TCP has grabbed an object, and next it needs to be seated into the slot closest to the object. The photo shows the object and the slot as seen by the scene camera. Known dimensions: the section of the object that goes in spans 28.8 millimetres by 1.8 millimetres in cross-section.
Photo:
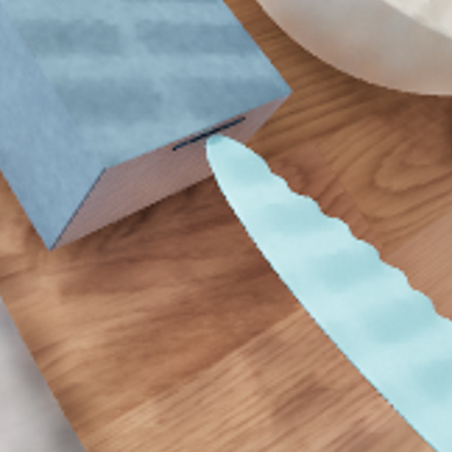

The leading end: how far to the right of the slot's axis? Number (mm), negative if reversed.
-0.1

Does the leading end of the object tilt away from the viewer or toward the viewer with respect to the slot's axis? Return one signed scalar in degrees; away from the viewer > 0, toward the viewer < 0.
14

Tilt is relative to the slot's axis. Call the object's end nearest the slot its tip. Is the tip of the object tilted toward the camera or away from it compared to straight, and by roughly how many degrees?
Away from the camera, 14°

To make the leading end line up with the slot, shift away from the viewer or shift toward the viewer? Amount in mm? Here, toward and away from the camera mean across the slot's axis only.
Can't tell exactly from this view: somewhere between 5.0 mm toward and 9.0 mm away. I'd look again from closer, or from another side.

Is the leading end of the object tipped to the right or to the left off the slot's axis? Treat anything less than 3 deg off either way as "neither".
left

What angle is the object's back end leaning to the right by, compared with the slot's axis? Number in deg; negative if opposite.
4
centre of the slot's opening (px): (211, 132)
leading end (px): (213, 136)
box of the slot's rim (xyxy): [172, 116, 246, 150]
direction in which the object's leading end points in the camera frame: [-0.60, -0.66, 0.45]
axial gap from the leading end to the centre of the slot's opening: 1.2 mm
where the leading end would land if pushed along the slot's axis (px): (210, 132)
